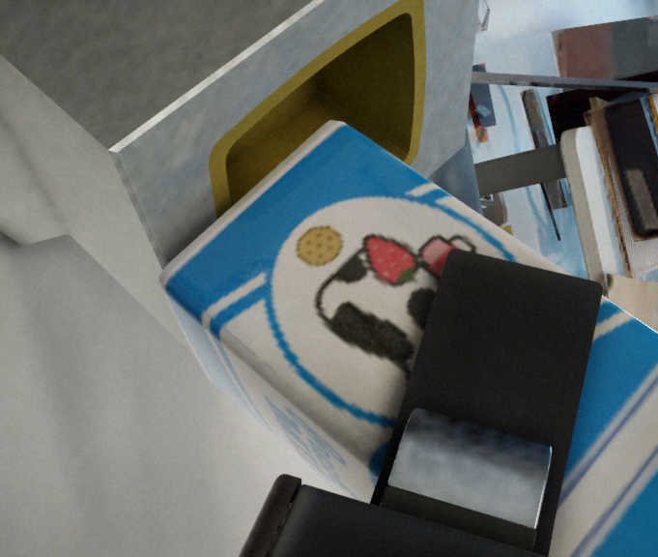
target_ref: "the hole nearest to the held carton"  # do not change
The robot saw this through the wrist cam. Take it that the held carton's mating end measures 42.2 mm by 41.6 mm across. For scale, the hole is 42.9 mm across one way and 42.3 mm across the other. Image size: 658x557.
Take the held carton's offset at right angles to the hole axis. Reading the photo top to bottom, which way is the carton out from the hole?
Toward the bottom
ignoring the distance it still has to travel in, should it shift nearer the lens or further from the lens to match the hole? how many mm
further from the lens, 1.3 mm
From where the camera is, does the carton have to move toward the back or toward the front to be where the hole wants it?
back
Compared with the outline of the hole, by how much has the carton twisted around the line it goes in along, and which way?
Anticlockwise, 2°.
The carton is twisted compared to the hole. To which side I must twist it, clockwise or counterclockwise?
Clockwise
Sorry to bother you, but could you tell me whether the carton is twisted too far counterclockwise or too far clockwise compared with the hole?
Counterclockwise
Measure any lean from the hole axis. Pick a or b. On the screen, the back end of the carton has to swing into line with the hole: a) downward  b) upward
a
